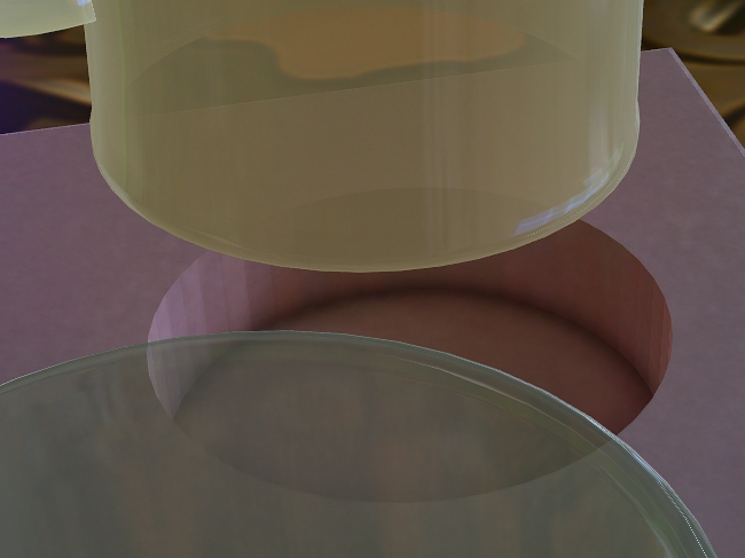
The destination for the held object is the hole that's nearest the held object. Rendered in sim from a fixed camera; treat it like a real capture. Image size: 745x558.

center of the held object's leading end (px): [366, 121]
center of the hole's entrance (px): [409, 325]
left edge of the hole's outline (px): [147, 340]
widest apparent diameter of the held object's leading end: 544 px
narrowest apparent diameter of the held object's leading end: 272 px
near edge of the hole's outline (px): [421, 502]
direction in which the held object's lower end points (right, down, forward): [-0.01, 0.80, 0.60]
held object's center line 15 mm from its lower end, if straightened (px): [360, 28]
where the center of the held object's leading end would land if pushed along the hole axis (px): [378, 308]

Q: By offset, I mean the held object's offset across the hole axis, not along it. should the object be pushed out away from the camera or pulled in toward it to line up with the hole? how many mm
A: pulled in toward the camera, 4.9 mm

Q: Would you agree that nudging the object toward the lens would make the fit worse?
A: No

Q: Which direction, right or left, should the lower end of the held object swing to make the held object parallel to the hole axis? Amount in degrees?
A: right, 2°
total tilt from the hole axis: 2°
